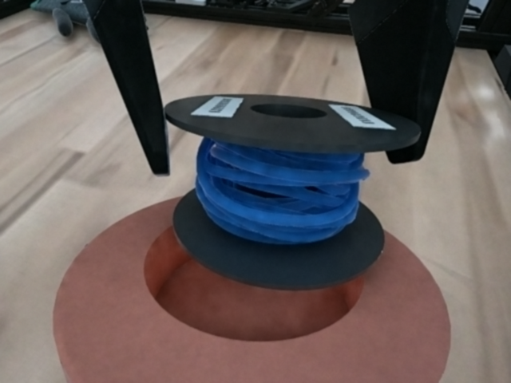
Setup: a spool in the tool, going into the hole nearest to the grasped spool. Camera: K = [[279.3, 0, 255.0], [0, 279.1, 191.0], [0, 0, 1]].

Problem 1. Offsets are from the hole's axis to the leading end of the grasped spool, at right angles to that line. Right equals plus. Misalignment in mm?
6.8 mm

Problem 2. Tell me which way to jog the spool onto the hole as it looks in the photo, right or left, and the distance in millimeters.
Left, 6.8 millimeters

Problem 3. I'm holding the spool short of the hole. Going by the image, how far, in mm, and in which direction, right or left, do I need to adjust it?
6.8 mm, left

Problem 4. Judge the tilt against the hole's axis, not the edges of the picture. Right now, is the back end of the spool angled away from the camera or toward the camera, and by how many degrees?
Toward the camera, 3 degrees

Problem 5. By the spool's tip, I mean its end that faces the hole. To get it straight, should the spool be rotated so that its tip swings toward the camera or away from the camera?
Toward the camera

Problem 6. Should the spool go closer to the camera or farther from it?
Closer

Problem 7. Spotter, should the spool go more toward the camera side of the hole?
Yes

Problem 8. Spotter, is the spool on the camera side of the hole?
No
